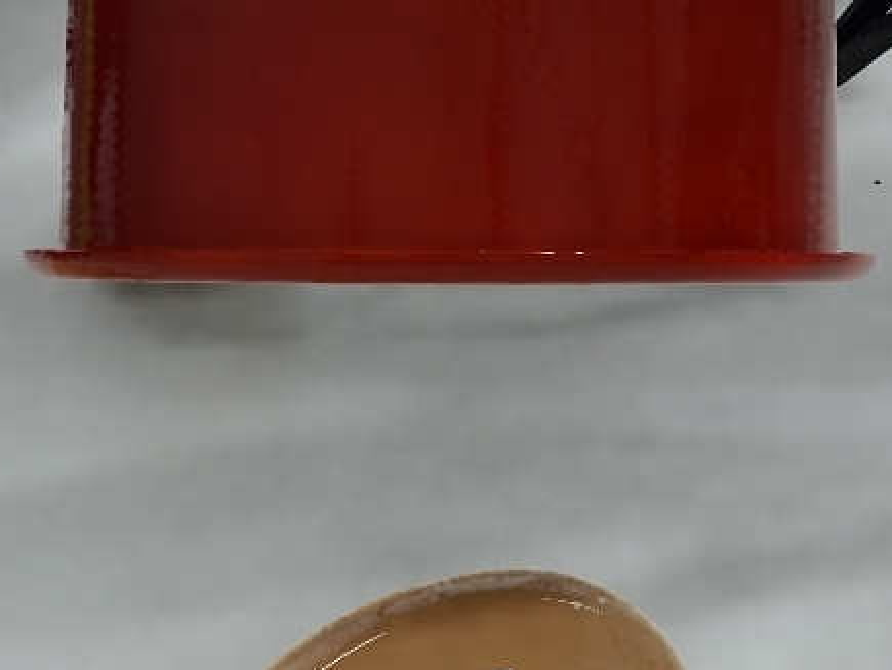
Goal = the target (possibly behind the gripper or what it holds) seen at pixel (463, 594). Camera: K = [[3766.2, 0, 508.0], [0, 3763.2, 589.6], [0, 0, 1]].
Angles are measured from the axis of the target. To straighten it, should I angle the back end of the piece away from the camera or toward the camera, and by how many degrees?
Toward the camera, 16 degrees
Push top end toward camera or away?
toward
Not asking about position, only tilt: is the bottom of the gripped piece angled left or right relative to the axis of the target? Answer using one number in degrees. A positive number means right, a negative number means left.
-3
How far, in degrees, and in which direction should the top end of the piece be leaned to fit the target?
3° to the left
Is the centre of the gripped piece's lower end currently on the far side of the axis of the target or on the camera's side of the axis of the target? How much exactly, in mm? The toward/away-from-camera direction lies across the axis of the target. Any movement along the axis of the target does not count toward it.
Far side, 4.1 mm
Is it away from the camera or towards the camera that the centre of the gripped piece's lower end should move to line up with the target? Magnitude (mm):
Towards, 4.1 mm
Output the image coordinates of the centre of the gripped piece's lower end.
(447, 283)
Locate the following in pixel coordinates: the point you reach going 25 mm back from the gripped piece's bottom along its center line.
(450, 52)
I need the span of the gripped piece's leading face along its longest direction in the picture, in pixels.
839 px
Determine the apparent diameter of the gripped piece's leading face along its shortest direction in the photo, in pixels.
20 px
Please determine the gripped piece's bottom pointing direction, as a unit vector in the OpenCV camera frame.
[-0.01, 0.99, 0.10]
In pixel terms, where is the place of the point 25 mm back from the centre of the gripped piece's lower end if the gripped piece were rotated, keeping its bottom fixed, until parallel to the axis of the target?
(437, 58)
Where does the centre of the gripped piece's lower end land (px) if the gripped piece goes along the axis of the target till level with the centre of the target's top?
(461, 580)
